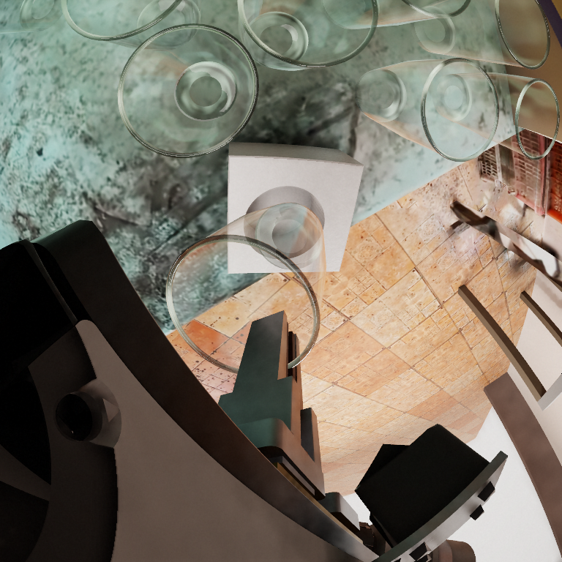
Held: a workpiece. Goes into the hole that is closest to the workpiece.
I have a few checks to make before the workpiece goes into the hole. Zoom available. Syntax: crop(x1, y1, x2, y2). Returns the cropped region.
crop(190, 150, 490, 450)
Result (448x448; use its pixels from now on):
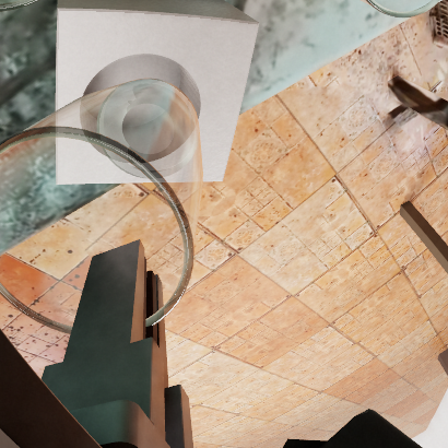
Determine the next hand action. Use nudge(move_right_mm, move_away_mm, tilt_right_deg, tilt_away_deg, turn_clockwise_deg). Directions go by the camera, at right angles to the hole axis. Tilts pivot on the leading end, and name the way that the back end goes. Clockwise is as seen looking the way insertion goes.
nudge(-1.4, -2.7, 16, 20, 0)
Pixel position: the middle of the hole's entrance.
(141, 112)
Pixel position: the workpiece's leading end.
(150, 125)
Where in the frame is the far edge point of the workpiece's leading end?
(162, 170)
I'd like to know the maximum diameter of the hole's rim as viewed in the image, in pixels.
123 px
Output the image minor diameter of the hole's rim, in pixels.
107 px
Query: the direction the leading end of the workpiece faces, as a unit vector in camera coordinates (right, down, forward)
[0.22, -0.42, 0.88]
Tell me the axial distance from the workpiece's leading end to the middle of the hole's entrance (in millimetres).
10.7 mm
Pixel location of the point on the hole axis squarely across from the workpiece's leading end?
(145, 122)
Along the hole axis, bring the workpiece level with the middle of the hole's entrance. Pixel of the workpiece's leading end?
(145, 115)
